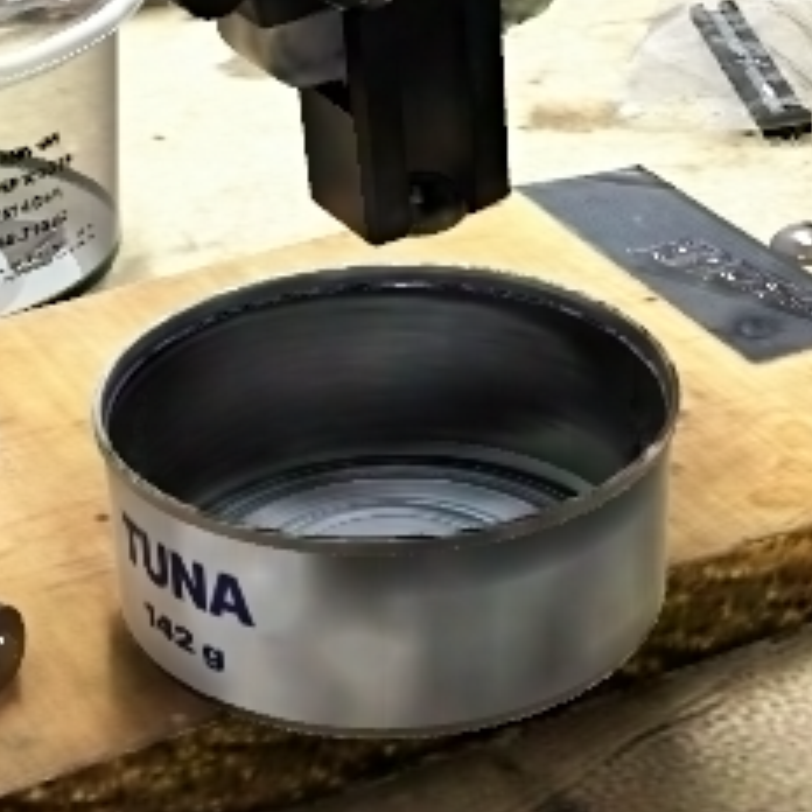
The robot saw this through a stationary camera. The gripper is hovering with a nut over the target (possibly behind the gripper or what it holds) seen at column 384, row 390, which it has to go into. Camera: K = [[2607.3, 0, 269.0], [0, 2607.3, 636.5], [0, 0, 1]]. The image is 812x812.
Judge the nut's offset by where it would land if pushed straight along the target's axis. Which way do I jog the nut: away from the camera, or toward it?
toward
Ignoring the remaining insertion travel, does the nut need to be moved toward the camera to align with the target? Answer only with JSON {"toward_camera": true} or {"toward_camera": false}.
{"toward_camera": true}
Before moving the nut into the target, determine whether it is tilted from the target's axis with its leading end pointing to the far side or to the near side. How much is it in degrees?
far side, 5°
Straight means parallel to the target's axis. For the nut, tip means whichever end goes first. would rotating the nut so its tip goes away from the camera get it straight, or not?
no
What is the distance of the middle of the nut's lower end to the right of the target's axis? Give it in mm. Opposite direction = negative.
5.9
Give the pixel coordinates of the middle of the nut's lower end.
(417, 213)
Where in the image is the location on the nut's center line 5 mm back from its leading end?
(416, 184)
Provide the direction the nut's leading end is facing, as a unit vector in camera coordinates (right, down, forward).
[0.08, 0.79, 0.61]
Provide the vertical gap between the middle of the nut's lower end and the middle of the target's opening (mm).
18.2 mm
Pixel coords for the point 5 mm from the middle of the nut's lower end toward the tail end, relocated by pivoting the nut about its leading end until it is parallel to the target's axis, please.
(416, 182)
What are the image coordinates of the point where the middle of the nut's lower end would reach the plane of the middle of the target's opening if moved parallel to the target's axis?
(421, 323)
